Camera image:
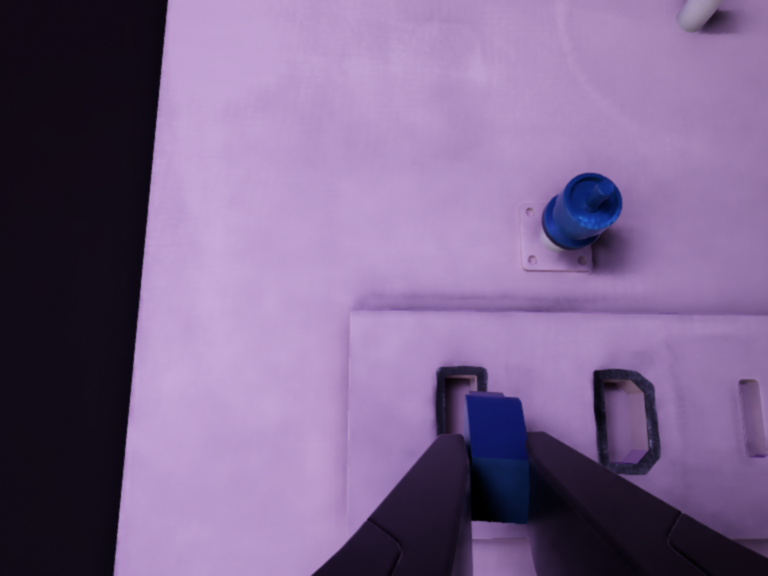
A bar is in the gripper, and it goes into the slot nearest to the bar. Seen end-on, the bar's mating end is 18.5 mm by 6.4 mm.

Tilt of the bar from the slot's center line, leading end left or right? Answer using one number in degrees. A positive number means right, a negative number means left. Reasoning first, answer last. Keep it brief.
Leading end at (483, 439)
20 mm back along its center line: (495, 477)
If it were straight, that would be at (508, 441)
The difference has a component of 12.9 px left
At about 6.24 px/mm, that's 12.9 / 6.24 = 2.1 mm
Its back end leans asin(2.1 / 20) = 6° that way, so its leading end points right
Final answer: 6
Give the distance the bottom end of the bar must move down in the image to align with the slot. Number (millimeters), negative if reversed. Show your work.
Leading end at (483, 439), slot at (461, 418)
Gap along the axis ≈ 18.5 mm
Pushed straight in, it lands at (466, 438)
Its miss has a component of 19.8 px down in the image
Scale that way ≈ 4.67 px/mm
Offset = 19.8 / 4.67 = 4.2 mm
Final answer: -4.2
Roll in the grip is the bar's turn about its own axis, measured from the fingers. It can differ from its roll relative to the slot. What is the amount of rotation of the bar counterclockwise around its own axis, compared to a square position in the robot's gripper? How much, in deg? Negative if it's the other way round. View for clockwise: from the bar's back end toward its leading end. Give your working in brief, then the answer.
Across its leading end, its midline runs from (466, 438) to (500, 440)
Square in the fingers, that would run from (466, 440) to (500, 439)
So it's rolled about 6° clockwise
Final answer: -6
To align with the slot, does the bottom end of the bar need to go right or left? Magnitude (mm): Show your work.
Leading end at (483, 439), slot at (461, 418)
Gap along the axis ≈ 18.5 mm
Pushed straight in, it lands at (466, 438)
Its miss has a component of 3.8 px right
Scale that way ≈ 4.53 px/mm
Offset = 3.8 / 4.53 = 0.8 mm
Final answer: left, 0.8 mm
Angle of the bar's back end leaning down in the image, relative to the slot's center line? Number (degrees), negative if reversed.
16
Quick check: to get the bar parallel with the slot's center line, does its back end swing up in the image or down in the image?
up
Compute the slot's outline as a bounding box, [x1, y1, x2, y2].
[444, 374, 480, 464]
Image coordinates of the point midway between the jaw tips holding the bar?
(483, 464)
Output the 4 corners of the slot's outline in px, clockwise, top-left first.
(444, 374), (477, 374), (480, 464), (445, 464)
